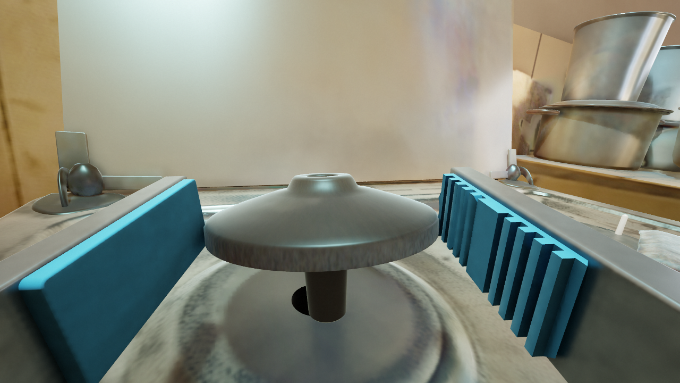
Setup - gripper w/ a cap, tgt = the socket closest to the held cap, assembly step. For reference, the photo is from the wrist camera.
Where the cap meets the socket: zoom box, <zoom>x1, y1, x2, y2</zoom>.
<zoom>200, 113, 470, 383</zoom>
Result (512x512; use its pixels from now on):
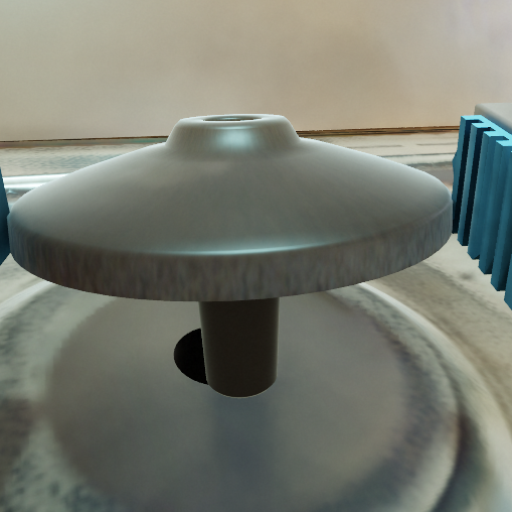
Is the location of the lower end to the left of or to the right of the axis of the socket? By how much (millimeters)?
5 mm right
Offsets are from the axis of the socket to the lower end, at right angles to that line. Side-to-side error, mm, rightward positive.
5 mm
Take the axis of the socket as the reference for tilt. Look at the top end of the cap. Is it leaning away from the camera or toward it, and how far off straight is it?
Away from the camera, 7 degrees
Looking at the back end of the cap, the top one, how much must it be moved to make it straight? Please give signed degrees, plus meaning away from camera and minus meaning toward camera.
-7°
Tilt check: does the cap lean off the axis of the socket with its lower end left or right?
Right
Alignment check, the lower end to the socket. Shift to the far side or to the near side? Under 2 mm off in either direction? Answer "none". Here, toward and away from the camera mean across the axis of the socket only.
Far side
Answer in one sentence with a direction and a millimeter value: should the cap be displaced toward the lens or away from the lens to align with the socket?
It should be displaced 12 mm away from the lens.
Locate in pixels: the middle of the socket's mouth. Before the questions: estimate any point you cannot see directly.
(220, 353)
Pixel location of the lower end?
(242, 378)
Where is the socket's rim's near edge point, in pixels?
(216, 386)
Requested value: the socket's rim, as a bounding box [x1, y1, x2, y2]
[173, 325, 266, 386]
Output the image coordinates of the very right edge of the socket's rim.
(267, 356)
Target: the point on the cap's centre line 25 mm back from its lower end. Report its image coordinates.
(237, 262)
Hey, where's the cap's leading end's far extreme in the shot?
(243, 359)
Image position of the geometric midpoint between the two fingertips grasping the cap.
(232, 179)
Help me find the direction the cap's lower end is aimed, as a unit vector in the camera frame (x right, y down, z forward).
[0.03, 0.99, 0.15]
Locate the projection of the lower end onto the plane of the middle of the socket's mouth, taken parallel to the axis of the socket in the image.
(241, 391)
